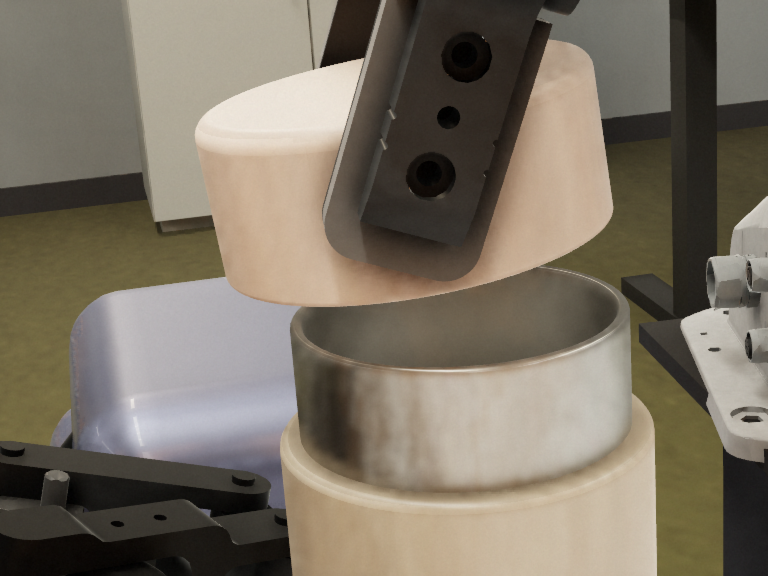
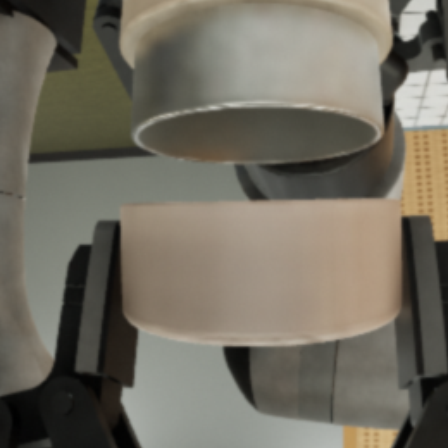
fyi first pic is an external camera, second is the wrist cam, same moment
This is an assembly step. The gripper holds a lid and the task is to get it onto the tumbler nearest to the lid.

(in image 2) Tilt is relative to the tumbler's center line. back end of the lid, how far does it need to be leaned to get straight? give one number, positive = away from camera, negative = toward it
-6°
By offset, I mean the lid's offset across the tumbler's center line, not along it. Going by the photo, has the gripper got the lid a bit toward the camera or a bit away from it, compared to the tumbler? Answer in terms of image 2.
A bit away from the camera, 6 mm.
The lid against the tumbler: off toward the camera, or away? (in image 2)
away
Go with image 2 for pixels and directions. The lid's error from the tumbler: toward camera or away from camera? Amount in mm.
Away from camera, 6 mm.
